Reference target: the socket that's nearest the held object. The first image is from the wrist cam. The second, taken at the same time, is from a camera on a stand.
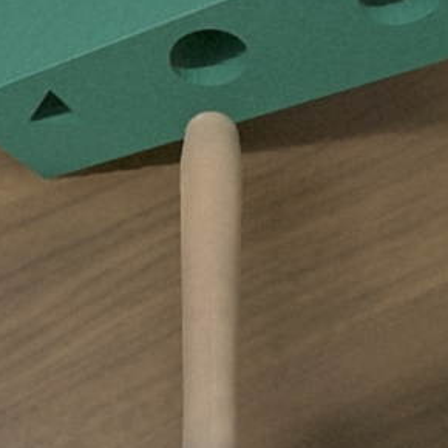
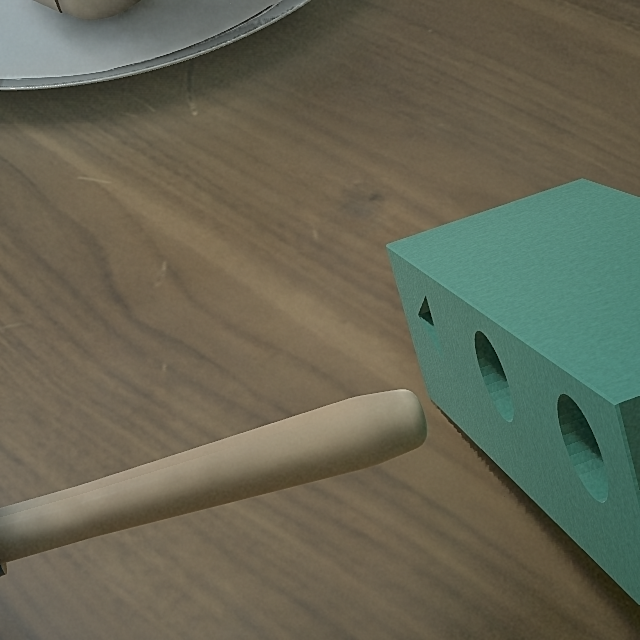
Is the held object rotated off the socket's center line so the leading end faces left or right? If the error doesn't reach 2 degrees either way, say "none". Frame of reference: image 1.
none
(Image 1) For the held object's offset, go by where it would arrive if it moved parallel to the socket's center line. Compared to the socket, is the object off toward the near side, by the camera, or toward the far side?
Toward the far side, 3.9 mm.
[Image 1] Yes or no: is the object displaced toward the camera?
No
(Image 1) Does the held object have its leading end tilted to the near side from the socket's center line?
No
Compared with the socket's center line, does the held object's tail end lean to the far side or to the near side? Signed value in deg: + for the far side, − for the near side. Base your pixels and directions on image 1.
-3
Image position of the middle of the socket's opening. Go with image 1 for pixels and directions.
(209, 59)
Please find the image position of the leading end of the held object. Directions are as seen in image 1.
(211, 123)
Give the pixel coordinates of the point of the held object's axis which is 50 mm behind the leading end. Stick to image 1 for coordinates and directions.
(210, 287)
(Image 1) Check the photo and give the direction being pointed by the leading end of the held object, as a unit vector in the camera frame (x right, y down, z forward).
[0.00, -0.91, 0.40]
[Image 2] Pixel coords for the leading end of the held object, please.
(421, 414)
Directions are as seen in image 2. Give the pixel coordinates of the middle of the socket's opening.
(493, 376)
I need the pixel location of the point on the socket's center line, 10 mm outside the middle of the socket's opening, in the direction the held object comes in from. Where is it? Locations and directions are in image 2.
(453, 390)
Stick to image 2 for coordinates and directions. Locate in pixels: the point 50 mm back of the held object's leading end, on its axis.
(214, 475)
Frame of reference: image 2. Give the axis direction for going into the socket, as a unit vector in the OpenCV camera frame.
[0.94, -0.32, 0.13]
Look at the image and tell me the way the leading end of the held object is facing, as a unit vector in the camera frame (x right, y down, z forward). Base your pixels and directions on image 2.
[0.95, -0.27, 0.14]
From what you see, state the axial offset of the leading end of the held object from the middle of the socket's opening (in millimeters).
18.7 mm
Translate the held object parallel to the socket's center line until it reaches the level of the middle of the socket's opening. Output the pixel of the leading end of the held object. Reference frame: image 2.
(495, 388)
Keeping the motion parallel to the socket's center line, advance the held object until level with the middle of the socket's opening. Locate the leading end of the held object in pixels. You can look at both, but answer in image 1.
(210, 68)
